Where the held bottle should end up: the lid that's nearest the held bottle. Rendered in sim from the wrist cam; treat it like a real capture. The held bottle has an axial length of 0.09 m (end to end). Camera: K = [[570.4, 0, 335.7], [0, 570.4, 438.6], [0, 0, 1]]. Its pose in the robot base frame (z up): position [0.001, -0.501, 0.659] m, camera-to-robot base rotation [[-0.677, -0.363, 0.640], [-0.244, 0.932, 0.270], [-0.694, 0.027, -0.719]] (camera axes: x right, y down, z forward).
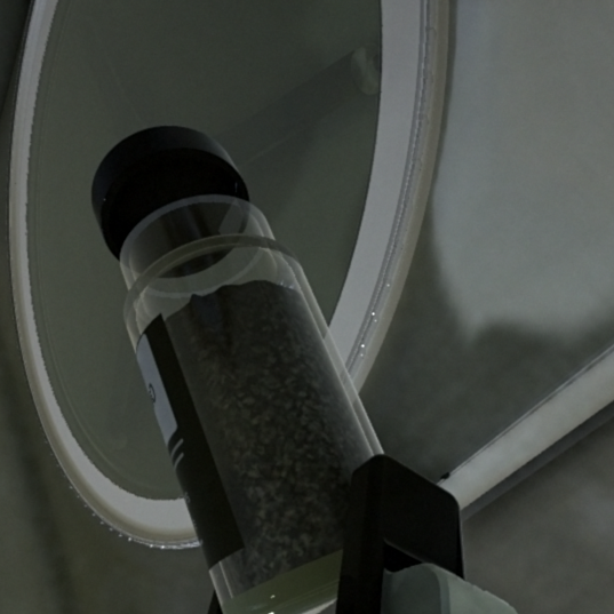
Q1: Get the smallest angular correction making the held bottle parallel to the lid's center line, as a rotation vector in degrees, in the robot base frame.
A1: [2, 4, 10]

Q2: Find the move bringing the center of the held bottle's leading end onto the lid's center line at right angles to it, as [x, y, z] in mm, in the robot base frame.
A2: [6.1, 10.2, -11.6]

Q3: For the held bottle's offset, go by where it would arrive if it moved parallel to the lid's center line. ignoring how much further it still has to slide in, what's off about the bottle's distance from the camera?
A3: it's too close

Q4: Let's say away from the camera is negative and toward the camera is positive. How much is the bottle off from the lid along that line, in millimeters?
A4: +16.6 mm

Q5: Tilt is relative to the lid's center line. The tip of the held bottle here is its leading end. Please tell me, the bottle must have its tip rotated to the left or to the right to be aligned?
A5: To the left.

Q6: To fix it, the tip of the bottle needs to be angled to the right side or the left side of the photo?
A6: It needs to be angled to the left side.

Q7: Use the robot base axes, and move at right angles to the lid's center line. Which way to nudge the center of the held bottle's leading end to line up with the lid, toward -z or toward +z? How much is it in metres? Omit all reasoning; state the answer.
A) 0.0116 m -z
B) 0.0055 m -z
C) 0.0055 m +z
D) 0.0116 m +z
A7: A

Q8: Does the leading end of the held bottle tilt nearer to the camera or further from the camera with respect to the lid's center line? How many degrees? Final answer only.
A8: nearer, 10 degrees

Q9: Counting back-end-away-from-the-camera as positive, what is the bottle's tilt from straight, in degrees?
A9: 10 degrees

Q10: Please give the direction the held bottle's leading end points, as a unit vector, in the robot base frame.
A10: [0.74, -0.67, 0.06]
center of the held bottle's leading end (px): (197, 251)
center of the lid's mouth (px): (179, 220)
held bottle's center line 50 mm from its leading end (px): (267, 430)
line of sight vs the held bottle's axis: 54 degrees
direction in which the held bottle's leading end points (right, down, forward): [-0.38, -0.89, 0.25]
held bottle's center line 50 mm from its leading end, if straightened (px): (275, 409)
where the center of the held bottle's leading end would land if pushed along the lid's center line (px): (159, 173)
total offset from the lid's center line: 0.0166 m
